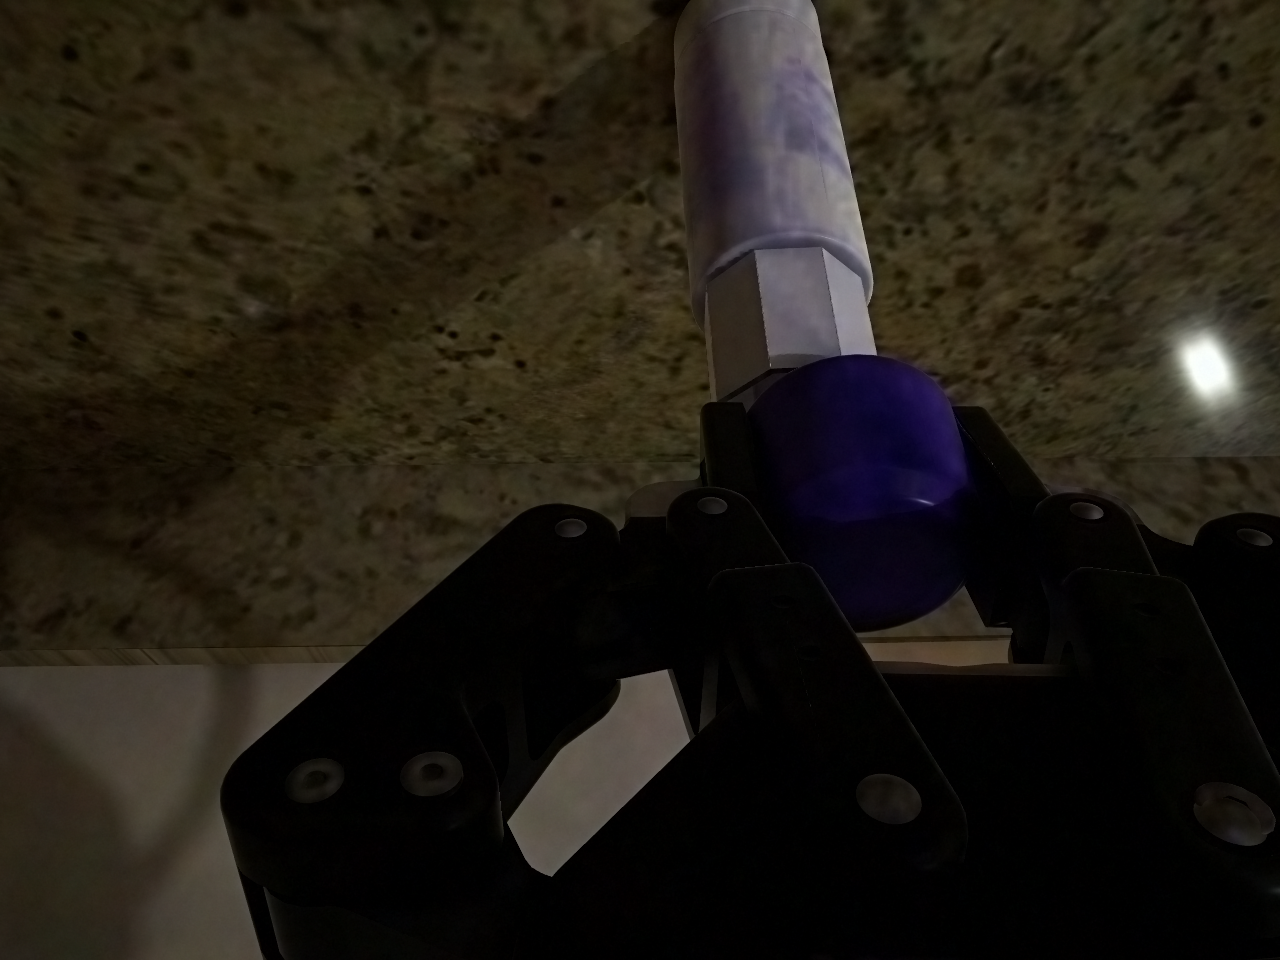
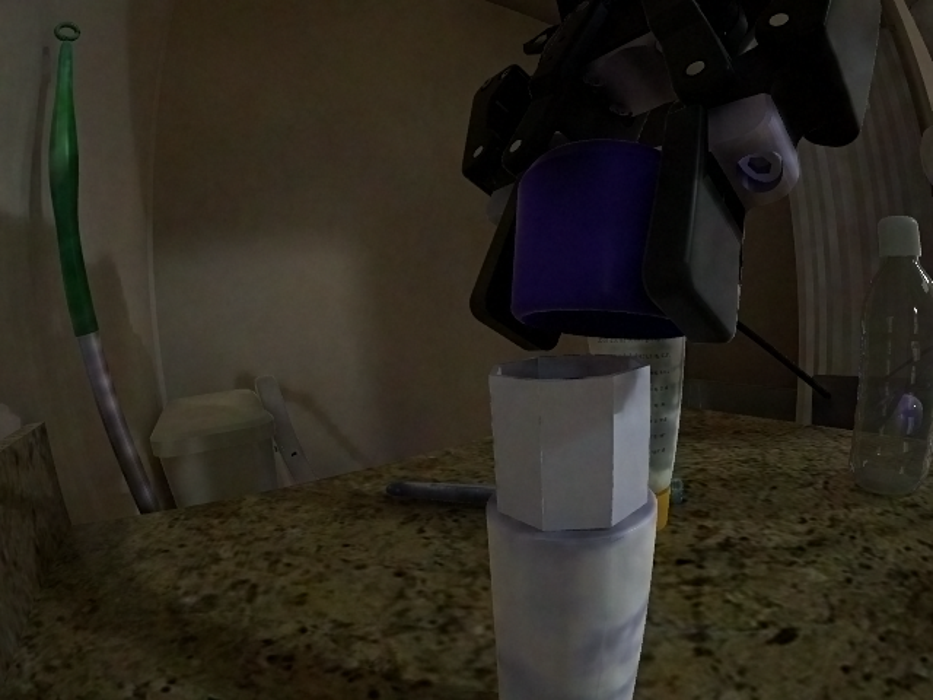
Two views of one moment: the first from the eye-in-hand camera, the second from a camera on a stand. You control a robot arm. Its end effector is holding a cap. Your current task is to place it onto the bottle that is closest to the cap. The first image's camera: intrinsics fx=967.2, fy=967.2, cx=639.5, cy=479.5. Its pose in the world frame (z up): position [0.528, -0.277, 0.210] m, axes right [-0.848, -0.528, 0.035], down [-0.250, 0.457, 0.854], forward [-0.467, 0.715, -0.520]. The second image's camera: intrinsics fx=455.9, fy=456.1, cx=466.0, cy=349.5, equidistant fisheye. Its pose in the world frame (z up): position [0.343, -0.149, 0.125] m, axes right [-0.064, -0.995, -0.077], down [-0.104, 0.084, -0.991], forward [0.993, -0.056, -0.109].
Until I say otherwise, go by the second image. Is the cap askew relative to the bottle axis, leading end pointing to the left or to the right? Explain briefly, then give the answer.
Leading end at [607, 328]
30 mm back along its center line: [610, 180]
If it were straight, that would be at [593, 169]
The difference has a component of 18.0 px to the right
At about 5.07 px/mm, that's 18.0 / 5.07 = 3.6 mm
Its tail end leans asin(3.6 / 30) = 7° that way, so its leading end points to the left
Answer: left
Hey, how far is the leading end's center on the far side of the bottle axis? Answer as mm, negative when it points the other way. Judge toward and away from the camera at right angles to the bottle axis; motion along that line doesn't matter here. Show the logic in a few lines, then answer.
The second image: leading end at [607, 328], bottle at [567, 365]
The first image: leading end at [843, 433], bottle at [797, 417]
Let g be the gap along the axis, d the offset away from the second image's camera, and s the offset to the right in the second image
s ≈ 7.8 mm
In the second image it looks 6.5 mm out along the axis: 0.99 g + 0.16 d - 0.01 s = 6.5
In the first image it looks 3.9 mm out along the axis: 0.83 g - 0.5 d - 0.26 s = 3.9
Solving: g = 6.7 mm, d = -0.7 mm
Answer: -0.7
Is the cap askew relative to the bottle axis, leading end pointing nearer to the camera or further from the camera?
nearer
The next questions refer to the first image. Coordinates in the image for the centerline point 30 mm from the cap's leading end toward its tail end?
[870, 568]
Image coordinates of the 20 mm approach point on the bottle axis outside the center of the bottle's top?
[811, 514]
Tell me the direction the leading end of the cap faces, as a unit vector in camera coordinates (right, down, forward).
[0.01, -0.71, 0.71]
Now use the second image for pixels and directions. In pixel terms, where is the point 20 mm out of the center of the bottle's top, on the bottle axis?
[560, 259]
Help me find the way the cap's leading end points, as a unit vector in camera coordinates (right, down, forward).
[-0.09, 0.99, -0.07]
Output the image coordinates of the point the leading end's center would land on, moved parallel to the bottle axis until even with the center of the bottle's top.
[608, 364]
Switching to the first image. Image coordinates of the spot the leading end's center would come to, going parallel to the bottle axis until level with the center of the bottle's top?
[837, 401]
